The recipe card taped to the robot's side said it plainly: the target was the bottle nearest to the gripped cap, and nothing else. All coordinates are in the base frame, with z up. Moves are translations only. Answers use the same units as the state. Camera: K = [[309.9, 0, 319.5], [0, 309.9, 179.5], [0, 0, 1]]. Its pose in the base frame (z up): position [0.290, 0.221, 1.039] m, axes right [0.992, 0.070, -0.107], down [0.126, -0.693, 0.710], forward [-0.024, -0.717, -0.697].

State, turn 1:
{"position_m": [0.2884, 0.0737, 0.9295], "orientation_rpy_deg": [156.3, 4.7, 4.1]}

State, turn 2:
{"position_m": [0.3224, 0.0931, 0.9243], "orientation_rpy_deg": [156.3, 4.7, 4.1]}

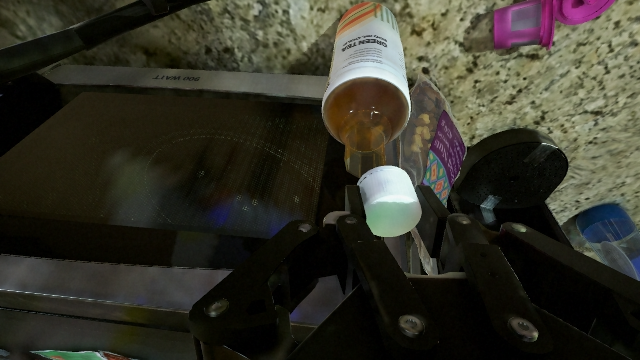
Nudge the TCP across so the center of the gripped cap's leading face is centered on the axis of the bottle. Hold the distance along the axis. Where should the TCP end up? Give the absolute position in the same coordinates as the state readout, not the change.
[0.3123, 0.0930, 0.9243]
